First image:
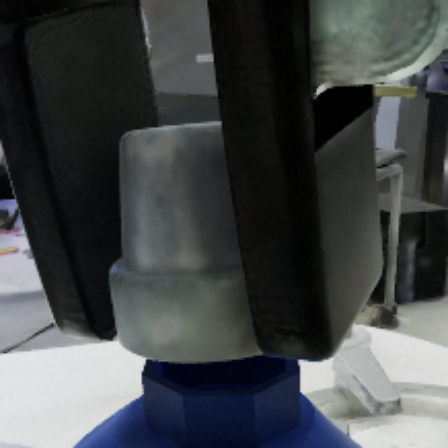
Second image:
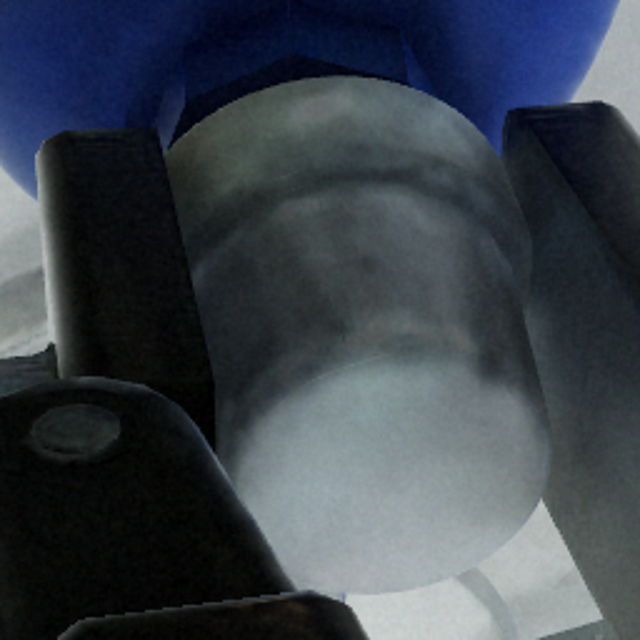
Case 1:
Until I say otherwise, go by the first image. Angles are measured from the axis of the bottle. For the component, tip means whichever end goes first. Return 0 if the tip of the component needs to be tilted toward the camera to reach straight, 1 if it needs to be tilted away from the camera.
1

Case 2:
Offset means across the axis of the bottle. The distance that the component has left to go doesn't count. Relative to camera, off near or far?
Far

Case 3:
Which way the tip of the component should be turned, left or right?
It should be turned to the left.

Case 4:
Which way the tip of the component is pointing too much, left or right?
It points too much to the right.

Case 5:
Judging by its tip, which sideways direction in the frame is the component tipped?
Right
